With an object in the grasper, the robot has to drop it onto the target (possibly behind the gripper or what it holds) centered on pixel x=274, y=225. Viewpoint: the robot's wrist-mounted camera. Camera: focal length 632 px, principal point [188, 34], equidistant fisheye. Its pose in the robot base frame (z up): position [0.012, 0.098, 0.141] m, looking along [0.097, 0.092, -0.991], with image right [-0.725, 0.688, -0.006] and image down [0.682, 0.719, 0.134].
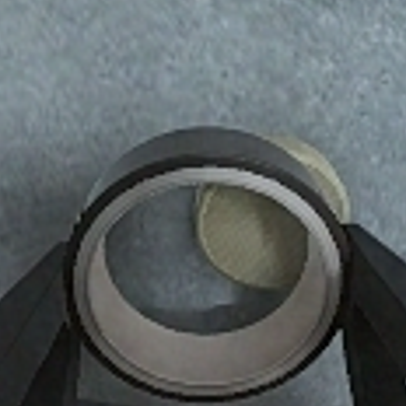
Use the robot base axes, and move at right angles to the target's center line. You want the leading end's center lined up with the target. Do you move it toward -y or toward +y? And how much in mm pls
9.4 mm +y
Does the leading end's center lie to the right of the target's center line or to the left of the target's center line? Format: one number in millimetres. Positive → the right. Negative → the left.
-13.9
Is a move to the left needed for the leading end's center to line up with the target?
No
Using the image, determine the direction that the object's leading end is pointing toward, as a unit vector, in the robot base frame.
[0.01, 0.02, -1.00]
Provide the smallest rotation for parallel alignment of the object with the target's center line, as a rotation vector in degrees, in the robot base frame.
[-1, 1, 0]
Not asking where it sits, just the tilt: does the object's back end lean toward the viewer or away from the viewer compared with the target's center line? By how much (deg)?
1° toward
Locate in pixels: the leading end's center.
[206, 249]
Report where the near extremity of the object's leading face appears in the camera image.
[183, 127]
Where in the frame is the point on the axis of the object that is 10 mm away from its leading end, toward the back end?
[207, 273]
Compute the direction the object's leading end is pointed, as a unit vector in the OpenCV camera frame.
[0.01, -0.11, 0.99]
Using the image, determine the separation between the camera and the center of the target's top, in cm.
13.1 cm
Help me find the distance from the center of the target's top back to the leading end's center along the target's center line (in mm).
9.5
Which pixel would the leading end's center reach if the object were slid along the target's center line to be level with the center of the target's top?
[205, 228]
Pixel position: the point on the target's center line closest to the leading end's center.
[280, 245]
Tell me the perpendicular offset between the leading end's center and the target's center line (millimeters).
14.1
